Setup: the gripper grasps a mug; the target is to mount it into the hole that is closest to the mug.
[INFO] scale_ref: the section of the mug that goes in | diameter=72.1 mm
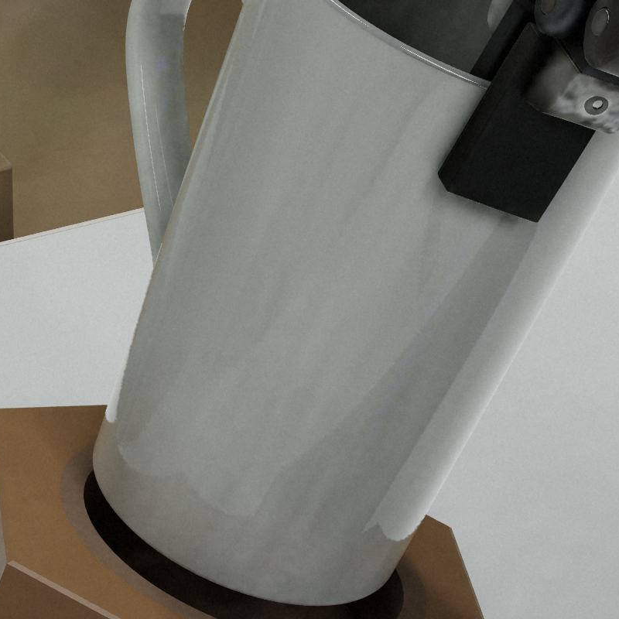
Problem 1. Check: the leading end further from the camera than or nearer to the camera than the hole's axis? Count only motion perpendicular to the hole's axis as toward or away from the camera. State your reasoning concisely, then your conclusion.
Leading end at [245, 505], hole at [245, 542]
Gap along the axis ≈ 4.9 mm
Pushed straight in, it lands at [237, 524]
Its miss has a component of 13.2 px further from the camera
Scale that way ≈ 2.09 px/mm
Offset = 13.2 / 2.09 = 6.3 mm
=> further
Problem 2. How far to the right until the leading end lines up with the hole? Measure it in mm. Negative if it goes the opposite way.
+3.1
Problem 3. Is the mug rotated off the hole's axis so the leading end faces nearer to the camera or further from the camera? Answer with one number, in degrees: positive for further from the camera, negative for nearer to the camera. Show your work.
If it were straight, the mug would be seen about 64° from end-on
It's seen about 60° from end-on
Its back end leans 64 - 60 = 4° nearer to the camera, so its leading end points further from the camera
=> +4
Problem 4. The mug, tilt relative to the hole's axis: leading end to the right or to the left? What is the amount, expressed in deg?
1° left
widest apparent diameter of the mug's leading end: 324 px
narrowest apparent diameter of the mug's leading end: 160 px
